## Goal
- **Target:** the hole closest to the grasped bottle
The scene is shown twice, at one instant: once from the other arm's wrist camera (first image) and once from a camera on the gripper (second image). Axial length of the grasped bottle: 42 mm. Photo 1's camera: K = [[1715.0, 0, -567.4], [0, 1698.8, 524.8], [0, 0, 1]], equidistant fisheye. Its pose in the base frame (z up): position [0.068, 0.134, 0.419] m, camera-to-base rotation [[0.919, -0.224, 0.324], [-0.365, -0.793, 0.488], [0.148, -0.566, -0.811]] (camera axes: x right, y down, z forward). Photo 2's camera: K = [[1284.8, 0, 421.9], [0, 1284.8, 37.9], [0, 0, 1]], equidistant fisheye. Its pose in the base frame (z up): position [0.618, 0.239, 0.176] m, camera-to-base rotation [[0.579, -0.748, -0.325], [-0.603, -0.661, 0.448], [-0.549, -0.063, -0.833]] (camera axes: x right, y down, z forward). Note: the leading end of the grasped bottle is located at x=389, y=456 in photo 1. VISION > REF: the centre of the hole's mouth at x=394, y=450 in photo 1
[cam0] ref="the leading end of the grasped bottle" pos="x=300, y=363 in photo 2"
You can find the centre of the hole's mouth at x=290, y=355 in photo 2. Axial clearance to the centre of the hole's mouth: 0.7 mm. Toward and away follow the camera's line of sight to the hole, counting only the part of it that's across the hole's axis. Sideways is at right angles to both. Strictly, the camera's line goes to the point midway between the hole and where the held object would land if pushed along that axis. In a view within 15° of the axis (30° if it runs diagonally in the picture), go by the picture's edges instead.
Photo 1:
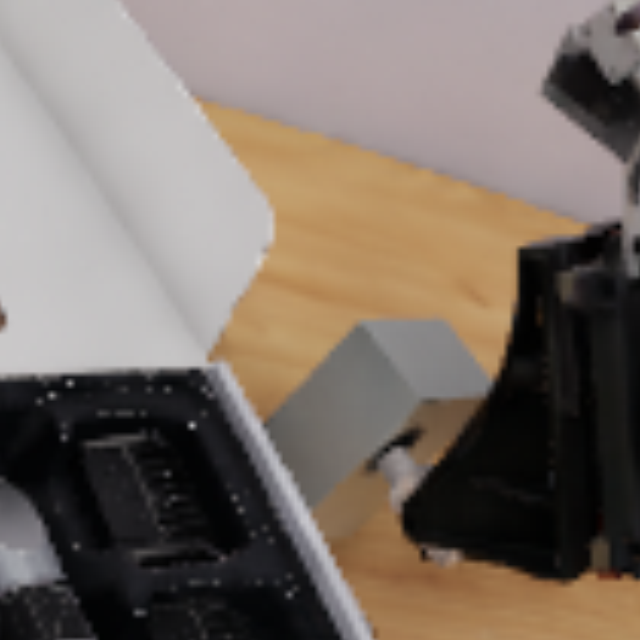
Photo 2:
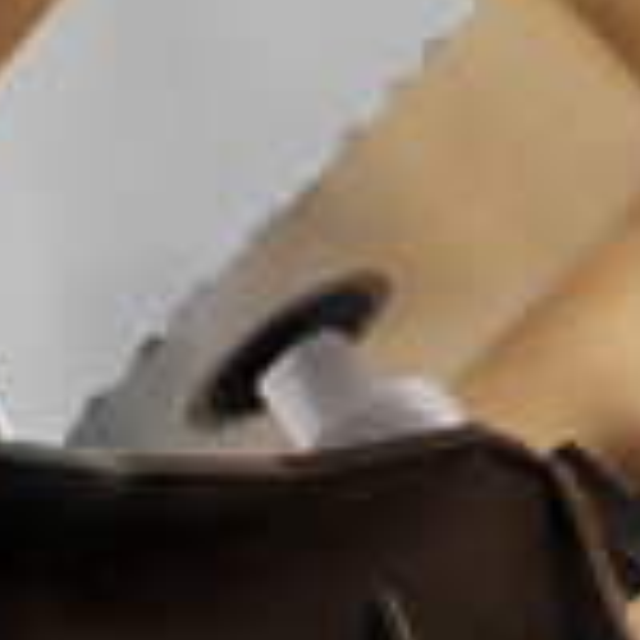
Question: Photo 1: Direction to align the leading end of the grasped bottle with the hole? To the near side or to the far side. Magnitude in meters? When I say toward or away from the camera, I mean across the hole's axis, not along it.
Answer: 0.0004 m to the near side
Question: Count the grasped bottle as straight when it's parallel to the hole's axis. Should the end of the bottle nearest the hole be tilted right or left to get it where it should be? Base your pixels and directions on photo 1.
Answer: right
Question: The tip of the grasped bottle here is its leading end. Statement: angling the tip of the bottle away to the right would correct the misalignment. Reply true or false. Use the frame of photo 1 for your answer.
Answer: true
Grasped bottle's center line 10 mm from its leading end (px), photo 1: x=406, y=479
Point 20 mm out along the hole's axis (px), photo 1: x=426, y=496
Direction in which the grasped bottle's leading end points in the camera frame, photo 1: [-0.41, -0.76, 0.50]
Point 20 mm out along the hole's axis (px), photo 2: x=396, y=494
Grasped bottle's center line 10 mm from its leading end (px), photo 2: x=352, y=429
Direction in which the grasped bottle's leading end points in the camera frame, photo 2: [-0.61, -0.62, 0.49]
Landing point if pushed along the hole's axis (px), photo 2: x=297, y=359
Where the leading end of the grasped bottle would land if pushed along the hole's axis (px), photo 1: x=388, y=455
